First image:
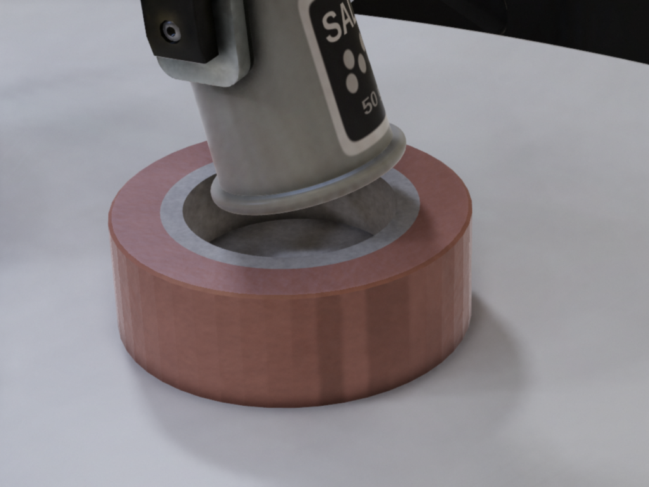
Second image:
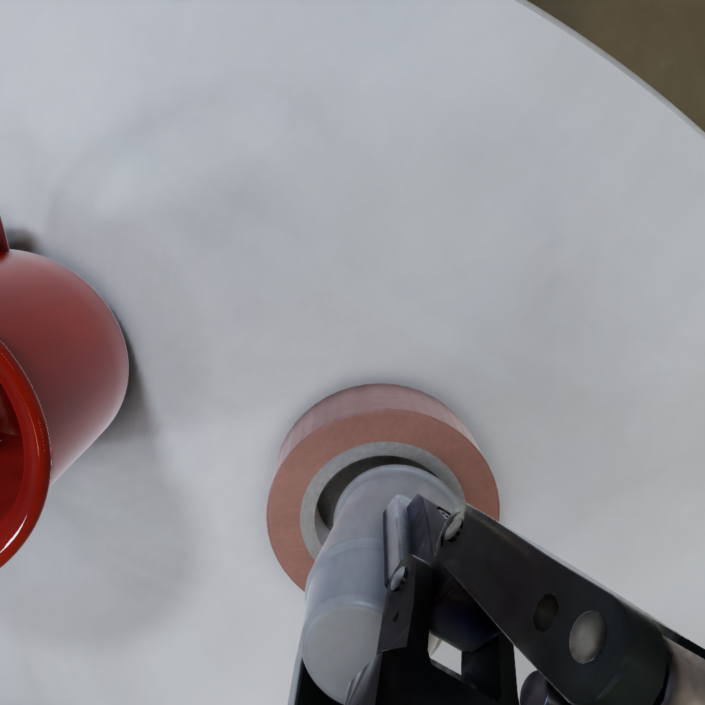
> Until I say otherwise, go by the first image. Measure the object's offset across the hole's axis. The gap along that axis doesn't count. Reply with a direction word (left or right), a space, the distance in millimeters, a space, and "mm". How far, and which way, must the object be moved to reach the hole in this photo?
left 5.1 mm

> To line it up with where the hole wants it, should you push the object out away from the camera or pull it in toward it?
Pull in

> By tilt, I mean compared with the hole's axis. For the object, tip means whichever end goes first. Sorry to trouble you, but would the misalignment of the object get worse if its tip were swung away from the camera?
No

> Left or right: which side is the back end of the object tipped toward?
Left
